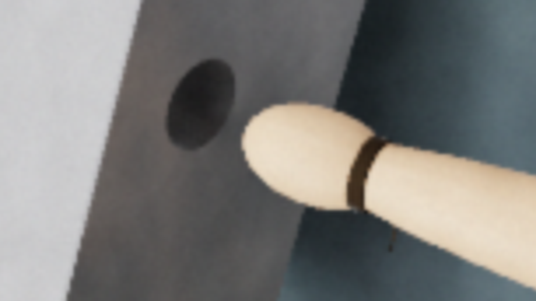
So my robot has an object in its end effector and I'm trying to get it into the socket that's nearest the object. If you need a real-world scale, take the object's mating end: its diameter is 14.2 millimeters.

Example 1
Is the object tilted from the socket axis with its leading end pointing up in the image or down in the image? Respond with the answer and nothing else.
down
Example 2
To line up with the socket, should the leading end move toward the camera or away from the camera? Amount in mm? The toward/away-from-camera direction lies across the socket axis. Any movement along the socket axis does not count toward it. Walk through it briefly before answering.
Leading end at [247, 132], socket at [201, 105]
Gap along the axis ≈ 11.7 mm
Pushed straight in, it lands at [190, 104]
Its miss has a component of 10.7 px toward the camera
Scale that way ≈ 3.95 px/mm
Offset = 10.7 / 3.95 = 2.7 mm
=> away, 2.7 mm
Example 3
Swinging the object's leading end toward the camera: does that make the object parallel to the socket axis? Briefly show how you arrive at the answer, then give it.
If it were straight, the object would be seen about 56° from end-on
It's seen about 65° from end-on
Its tail end leans 65 - 56 = 9° away from the camera, so its leading end points toward the camera
=> no
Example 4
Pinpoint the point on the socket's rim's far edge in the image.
[227, 117]
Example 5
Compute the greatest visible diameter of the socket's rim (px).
99 px
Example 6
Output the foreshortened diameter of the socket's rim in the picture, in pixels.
59 px
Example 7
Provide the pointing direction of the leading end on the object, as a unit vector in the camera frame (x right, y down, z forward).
[-0.91, -0.30, 0.28]
